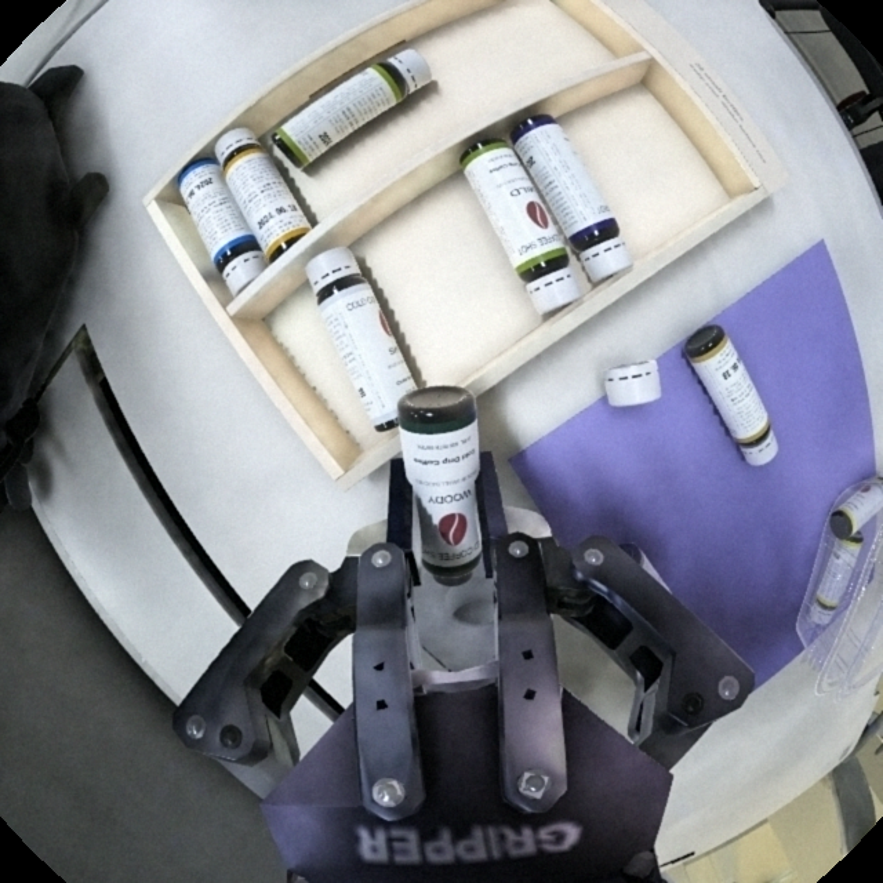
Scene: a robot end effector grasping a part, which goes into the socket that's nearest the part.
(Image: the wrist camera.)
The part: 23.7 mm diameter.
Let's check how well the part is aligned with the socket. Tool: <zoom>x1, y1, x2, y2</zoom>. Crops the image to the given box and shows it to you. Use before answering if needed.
<zoom>320, 330, 650, 660</zoom>
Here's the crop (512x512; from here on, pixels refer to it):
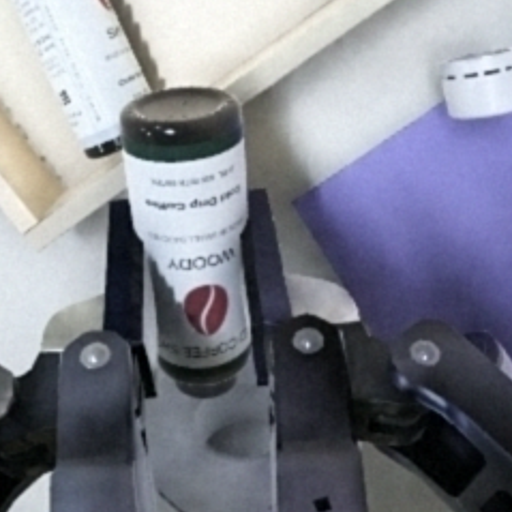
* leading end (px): x=206, y=375
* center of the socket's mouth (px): x=242, y=418
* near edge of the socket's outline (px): x=247, y=457
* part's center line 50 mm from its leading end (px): x=188, y=196
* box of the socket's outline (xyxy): [194, 383, 291, 458]
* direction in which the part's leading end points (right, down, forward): [0.09, 0.90, 0.43]
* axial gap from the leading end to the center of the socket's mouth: 13.2 mm
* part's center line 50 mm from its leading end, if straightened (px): x=185, y=203
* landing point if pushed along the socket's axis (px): x=210, y=408
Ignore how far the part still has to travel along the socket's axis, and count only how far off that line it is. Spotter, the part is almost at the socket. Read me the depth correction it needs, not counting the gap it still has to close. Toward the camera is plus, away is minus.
+4.6 mm
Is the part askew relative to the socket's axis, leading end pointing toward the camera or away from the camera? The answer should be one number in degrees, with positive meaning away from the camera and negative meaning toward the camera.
-3
